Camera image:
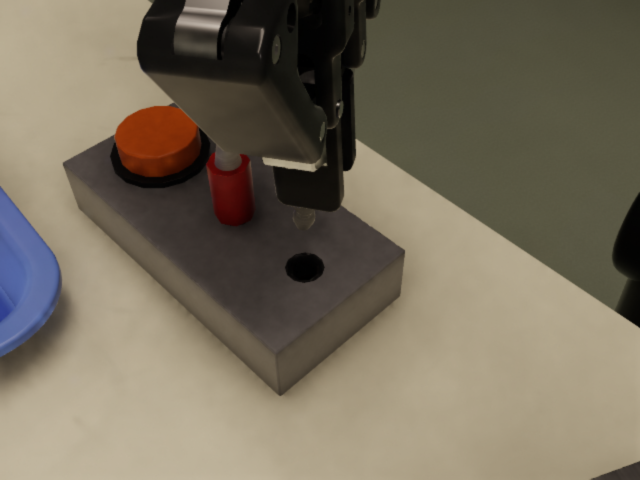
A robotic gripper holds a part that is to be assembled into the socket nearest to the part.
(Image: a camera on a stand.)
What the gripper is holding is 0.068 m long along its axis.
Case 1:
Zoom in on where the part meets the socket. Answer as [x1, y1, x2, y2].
[240, 180, 360, 300]
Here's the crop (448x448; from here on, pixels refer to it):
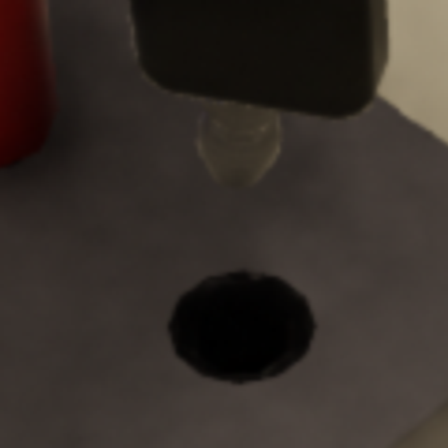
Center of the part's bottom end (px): (235, 171)
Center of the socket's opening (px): (241, 326)
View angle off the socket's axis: 40°
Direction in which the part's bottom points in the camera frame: [-0.08, 0.65, 0.76]
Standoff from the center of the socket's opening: 23.7 mm
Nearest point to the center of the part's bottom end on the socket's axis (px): (235, 170)
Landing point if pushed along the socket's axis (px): (242, 326)
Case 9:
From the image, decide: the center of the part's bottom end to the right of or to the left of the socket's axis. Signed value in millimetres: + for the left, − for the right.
-0.1
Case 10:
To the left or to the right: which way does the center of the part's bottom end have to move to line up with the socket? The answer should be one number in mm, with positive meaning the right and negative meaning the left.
-0.1
